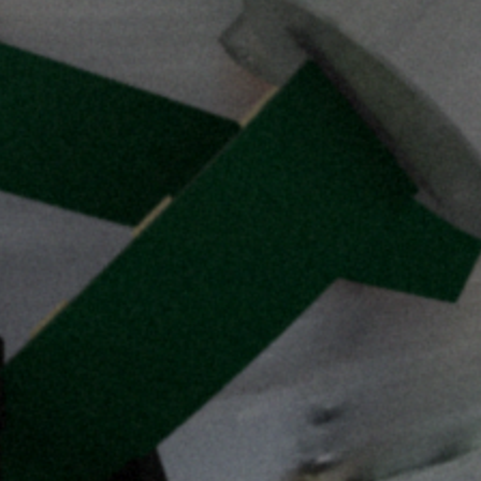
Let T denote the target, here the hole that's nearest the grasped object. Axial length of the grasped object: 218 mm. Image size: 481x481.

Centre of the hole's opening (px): (371, 122)
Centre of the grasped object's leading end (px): (366, 125)
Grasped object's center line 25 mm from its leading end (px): (252, 246)
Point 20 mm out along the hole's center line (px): (279, 222)
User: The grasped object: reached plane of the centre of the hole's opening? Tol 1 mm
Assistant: Yes
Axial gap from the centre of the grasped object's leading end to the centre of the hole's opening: 0 mm
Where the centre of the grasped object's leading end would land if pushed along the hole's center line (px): (368, 123)
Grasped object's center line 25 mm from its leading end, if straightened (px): (253, 247)
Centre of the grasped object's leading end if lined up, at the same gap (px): (369, 124)
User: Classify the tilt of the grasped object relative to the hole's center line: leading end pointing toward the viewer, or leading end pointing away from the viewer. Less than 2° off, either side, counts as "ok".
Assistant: ok
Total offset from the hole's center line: 2 mm
